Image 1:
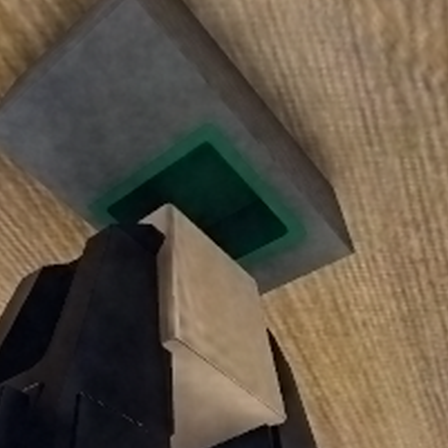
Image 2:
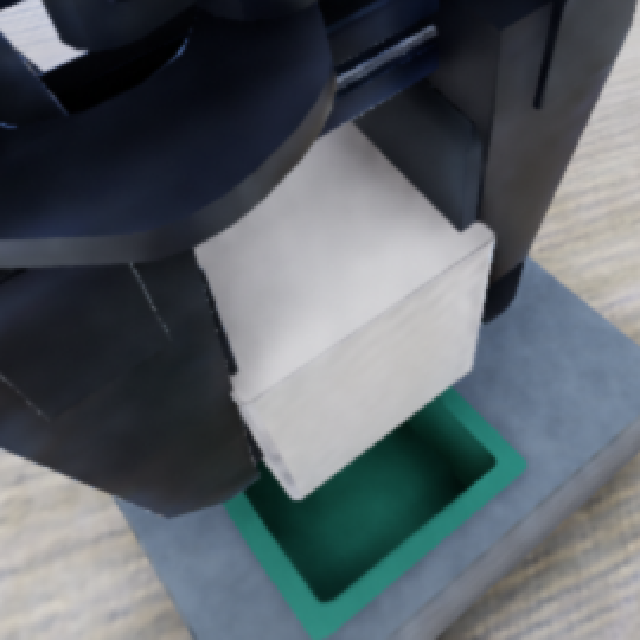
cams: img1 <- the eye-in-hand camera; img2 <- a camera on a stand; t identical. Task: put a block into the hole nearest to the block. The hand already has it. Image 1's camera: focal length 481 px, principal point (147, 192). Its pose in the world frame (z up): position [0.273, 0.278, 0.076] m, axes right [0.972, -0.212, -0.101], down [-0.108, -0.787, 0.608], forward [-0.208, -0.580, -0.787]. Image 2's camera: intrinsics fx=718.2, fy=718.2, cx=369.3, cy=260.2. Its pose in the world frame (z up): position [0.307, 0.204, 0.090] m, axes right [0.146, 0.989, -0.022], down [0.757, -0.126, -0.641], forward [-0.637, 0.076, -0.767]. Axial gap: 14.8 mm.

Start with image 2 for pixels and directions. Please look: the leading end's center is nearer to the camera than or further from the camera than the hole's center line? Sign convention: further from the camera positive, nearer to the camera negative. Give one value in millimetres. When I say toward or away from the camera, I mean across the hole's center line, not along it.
7.5
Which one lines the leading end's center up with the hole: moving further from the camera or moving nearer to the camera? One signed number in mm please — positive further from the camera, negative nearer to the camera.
-7.5
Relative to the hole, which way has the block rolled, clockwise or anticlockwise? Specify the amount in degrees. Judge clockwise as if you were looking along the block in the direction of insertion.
0 degrees
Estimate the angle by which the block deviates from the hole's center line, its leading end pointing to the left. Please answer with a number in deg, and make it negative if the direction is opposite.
-1
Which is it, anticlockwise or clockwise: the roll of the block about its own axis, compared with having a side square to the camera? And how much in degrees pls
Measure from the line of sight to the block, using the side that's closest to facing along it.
Anticlockwise, 27 degrees
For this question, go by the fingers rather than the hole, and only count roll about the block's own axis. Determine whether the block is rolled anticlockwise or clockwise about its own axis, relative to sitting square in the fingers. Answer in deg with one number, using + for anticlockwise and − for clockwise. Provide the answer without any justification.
-1
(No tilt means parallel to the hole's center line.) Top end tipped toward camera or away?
toward
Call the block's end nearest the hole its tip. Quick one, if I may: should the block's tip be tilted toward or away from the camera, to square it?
Toward
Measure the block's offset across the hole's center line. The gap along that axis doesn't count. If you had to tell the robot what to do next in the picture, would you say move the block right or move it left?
I'd say move it right.
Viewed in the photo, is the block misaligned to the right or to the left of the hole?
Left
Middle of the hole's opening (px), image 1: (196, 220)
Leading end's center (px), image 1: (162, 276)
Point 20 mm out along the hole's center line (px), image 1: (194, 286)
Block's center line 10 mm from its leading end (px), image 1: (162, 314)
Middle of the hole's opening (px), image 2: (349, 449)
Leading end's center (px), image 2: (323, 354)
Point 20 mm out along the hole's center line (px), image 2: (342, 379)
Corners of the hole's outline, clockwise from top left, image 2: (204, 437), (370, 327), (499, 462), (322, 608)
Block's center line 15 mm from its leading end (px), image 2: (312, 296)
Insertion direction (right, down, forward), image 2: [0.02, 0.64, 0.77]
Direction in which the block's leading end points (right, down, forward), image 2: [0.03, 0.57, 0.82]
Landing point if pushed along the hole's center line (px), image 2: (330, 406)
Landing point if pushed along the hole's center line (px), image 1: (166, 230)
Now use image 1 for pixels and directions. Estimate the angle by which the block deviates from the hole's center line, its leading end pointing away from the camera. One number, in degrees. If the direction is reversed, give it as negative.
0
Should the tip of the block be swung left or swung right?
It should be swung right.
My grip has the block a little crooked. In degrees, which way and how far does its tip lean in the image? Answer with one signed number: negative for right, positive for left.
5°
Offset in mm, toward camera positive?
-3.7 mm
